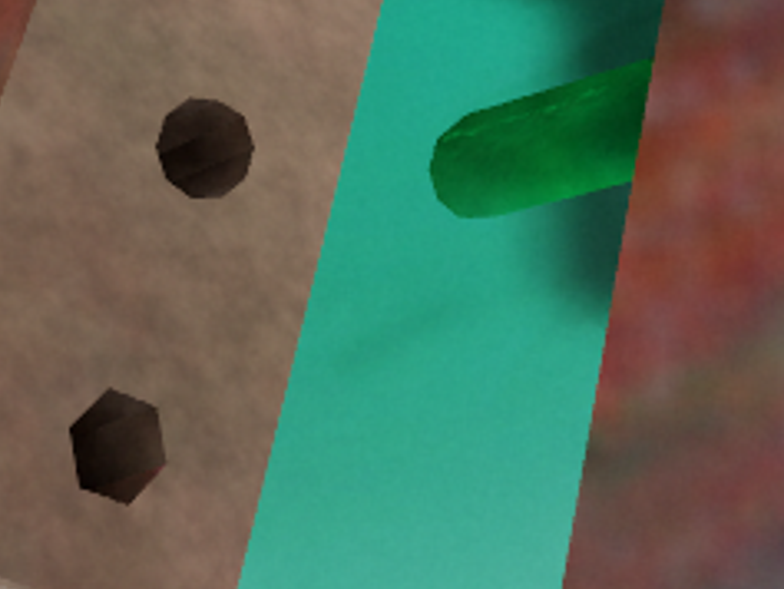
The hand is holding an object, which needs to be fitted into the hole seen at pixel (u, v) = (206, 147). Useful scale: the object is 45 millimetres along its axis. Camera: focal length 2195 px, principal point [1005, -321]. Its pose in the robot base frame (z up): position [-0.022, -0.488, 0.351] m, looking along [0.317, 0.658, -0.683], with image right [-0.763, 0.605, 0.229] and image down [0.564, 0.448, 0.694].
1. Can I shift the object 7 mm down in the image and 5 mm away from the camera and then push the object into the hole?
No. That move goes the wrong way. Swing the object's rear end 4 degrees up in the image and 4 degrees away from the camera, pivoting on its leading end. Move the object 7 mm up in the image and 5 mm away from the camera. Then push it straight in.
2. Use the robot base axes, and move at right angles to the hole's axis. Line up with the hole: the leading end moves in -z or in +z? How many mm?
-z, 9 mm
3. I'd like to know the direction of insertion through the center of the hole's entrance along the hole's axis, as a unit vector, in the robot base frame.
[0.97, 0.00, -0.25]
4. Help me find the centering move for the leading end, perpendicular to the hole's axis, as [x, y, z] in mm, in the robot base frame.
[-2.3, 0.1, -8.9]
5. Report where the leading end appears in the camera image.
[461, 171]
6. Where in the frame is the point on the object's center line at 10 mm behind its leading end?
[578, 137]
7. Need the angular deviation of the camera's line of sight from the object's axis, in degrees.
41 degrees
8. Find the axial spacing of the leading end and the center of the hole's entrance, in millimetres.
27 mm
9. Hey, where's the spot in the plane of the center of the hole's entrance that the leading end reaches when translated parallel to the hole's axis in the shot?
[178, 281]
